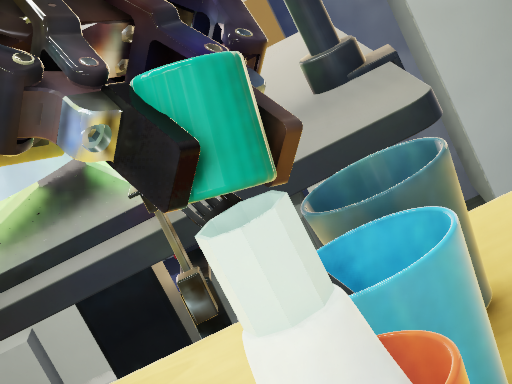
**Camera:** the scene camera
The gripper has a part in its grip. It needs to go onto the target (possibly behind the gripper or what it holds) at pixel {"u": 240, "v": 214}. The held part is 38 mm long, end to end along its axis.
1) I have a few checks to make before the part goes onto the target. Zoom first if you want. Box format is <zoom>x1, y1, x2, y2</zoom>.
<zoom>60, 20, 330, 290</zoom>
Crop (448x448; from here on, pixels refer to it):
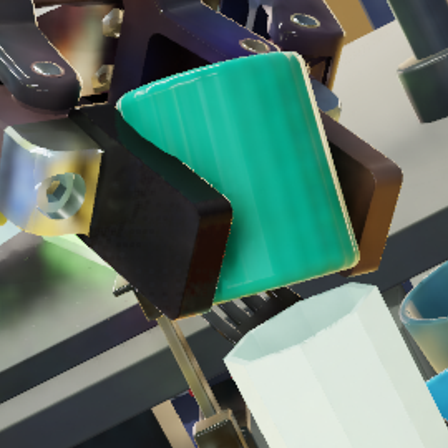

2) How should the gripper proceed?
Tilt the part's upper end 12 deg to the left and 11 deg nearer to the camera, pivoting on its bottom. Move the part 2.7 mm to the right and 2.1 mm nearer to the camera. Then slide it straight on.

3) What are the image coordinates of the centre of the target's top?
[299, 322]

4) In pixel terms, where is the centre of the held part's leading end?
[265, 290]

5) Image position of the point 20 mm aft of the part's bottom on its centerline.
[235, 178]

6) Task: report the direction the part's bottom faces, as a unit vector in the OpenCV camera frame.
[0.26, 0.97, 0.02]

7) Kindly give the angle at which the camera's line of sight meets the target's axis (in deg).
77 deg

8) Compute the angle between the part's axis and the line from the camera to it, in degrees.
89 deg

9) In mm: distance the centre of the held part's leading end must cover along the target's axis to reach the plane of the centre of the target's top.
7.3 mm

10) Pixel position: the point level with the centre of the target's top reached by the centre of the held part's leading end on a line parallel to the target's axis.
[284, 327]

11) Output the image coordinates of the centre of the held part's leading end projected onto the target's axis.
[280, 285]
